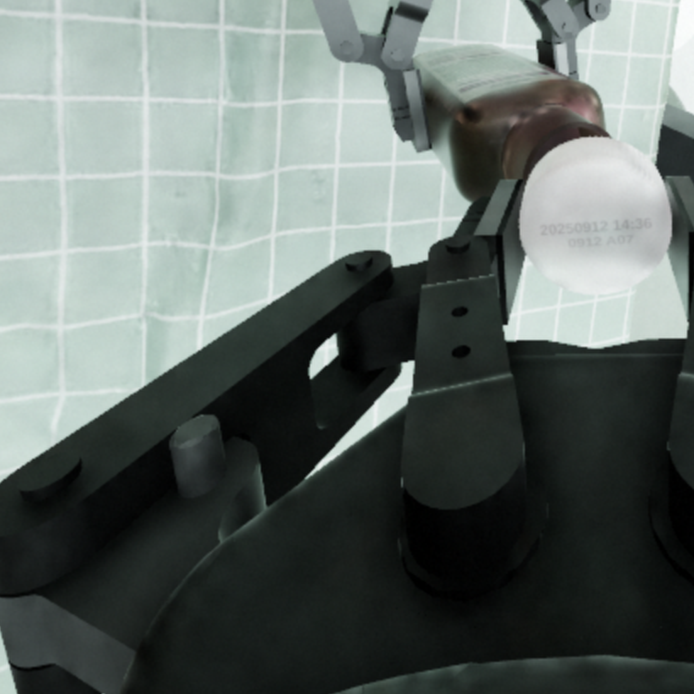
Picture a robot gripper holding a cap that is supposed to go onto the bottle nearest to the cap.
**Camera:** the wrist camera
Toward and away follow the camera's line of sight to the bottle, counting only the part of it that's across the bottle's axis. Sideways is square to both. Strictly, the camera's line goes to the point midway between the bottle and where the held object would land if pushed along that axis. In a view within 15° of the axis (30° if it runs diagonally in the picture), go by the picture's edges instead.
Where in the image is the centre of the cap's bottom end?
(594, 202)
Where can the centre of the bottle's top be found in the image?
(573, 174)
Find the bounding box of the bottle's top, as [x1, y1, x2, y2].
[522, 122, 620, 225]
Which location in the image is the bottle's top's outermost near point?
(536, 143)
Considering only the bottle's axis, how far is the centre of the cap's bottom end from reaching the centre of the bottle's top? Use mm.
15.8 mm
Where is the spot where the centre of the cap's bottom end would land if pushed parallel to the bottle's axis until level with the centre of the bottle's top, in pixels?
(572, 183)
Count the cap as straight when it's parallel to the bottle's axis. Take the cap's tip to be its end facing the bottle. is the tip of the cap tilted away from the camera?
yes
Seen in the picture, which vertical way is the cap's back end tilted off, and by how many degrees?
Down, 21°
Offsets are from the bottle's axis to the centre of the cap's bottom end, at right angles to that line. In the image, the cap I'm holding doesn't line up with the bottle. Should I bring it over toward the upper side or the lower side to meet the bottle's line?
upper
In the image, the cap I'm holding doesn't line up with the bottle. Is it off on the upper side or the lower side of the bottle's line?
lower
